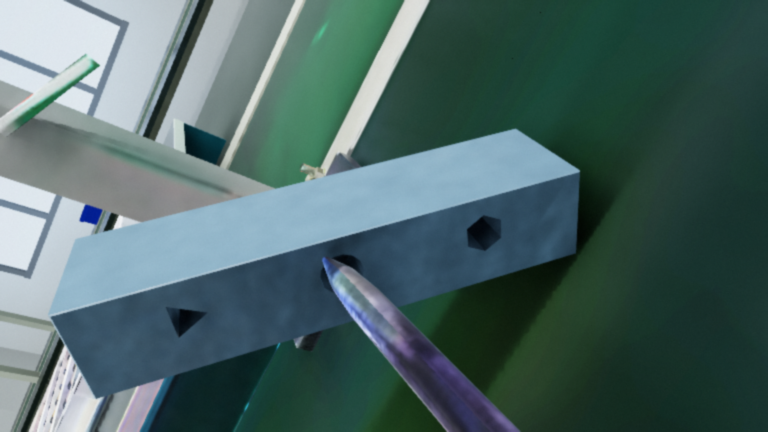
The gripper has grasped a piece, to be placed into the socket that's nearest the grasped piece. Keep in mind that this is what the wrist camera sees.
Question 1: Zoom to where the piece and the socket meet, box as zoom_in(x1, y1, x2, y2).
zoom_in(230, 190, 400, 360)
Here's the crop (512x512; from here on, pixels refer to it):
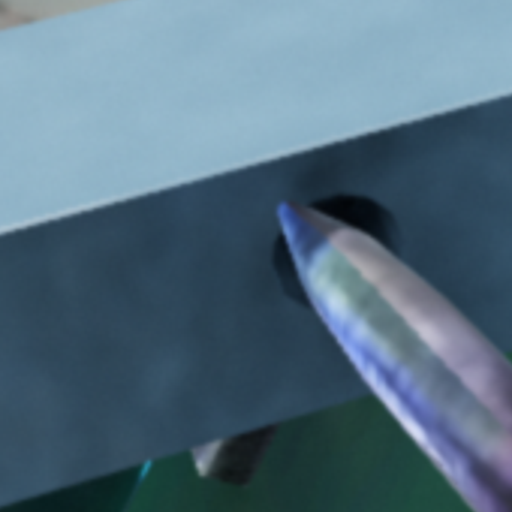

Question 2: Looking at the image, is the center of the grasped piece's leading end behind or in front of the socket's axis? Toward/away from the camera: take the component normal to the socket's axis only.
in front

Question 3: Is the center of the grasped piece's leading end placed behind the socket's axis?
no

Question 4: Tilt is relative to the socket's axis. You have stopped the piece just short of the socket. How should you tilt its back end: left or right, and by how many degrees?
Left, 11°

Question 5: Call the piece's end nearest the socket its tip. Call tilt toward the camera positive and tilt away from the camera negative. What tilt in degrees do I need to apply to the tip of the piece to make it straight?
+3°

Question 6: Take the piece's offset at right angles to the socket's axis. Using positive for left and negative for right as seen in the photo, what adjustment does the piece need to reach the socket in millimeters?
-2.7 mm

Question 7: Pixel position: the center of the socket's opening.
(338, 253)

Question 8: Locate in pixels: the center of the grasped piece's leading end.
(288, 210)

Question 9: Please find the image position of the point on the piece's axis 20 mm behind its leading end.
(381, 311)

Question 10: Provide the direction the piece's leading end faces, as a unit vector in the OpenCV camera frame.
[-0.45, -0.33, 0.83]

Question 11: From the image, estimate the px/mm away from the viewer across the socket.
8.9

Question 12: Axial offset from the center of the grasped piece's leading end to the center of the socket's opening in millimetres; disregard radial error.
2.4 mm

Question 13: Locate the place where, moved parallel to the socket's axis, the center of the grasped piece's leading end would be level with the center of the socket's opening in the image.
(282, 196)
